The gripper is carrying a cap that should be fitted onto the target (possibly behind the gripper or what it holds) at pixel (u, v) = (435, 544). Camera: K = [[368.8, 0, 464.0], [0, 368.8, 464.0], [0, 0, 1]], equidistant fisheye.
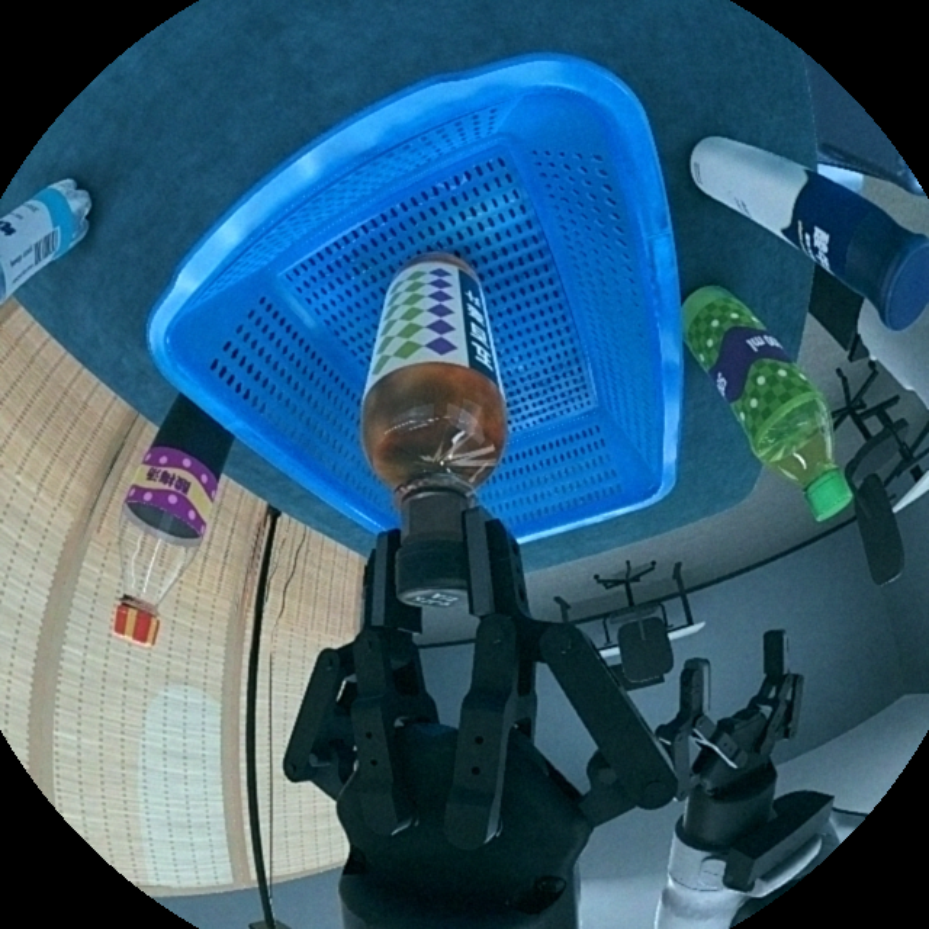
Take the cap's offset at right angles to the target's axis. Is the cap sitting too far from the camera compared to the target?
Yes

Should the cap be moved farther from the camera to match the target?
No

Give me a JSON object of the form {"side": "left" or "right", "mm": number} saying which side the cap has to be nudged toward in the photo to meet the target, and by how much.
{"side": "left", "mm": 1}
